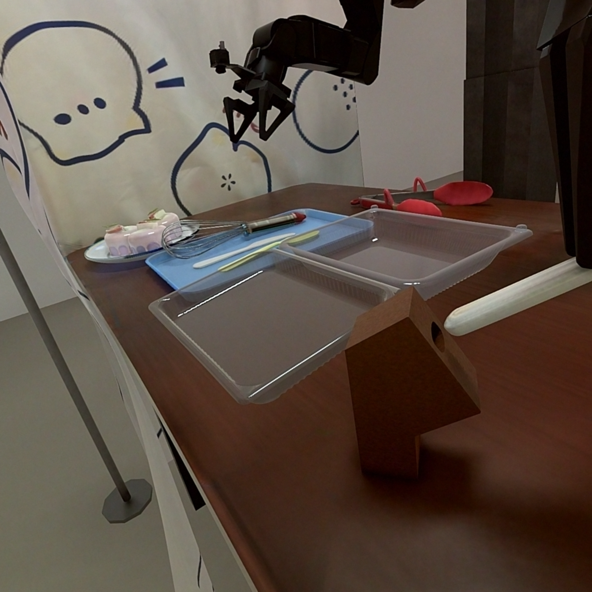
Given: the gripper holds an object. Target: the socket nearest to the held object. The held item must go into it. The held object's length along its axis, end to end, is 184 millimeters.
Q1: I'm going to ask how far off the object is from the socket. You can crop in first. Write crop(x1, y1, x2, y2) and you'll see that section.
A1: crop(382, 210, 592, 420)
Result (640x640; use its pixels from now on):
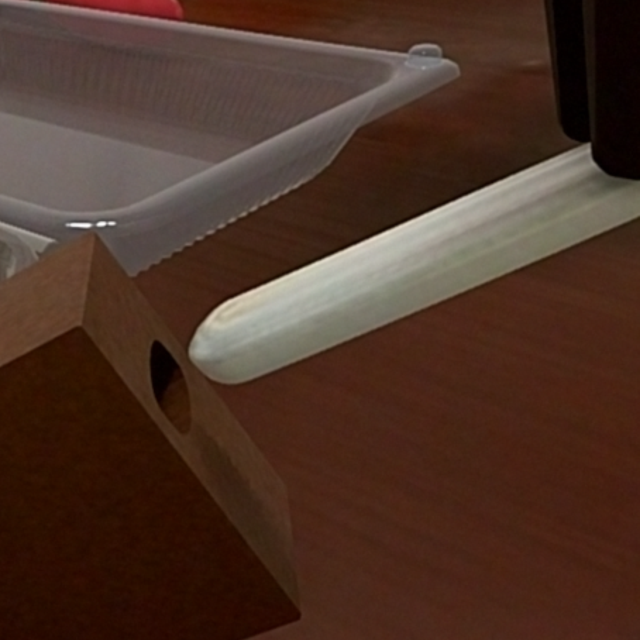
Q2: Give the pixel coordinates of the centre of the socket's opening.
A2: [170, 387]
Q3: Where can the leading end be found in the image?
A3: [195, 357]
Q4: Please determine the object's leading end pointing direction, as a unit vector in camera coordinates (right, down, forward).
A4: [-0.68, 0.43, 0.59]
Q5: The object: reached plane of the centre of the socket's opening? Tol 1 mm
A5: No
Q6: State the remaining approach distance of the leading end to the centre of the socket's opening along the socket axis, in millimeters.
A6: 6 mm
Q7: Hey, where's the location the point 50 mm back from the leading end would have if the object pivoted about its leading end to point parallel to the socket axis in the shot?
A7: [531, 193]
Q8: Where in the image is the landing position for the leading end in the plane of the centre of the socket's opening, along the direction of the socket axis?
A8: [160, 374]
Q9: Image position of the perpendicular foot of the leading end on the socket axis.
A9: [205, 370]
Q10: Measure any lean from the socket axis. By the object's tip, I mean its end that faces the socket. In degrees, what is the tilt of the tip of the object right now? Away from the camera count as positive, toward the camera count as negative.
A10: +6°
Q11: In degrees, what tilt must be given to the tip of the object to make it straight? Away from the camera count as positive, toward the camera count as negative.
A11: -6°
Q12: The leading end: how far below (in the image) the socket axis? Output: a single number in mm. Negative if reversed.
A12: -2
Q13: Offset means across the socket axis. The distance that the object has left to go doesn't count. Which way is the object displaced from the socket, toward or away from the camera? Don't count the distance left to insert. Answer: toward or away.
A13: toward
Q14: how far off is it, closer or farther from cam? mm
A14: closer, 1 mm
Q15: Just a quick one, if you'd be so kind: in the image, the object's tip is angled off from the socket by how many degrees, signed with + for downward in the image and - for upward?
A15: -3°
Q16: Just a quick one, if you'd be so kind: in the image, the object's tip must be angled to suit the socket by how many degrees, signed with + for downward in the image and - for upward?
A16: +3°
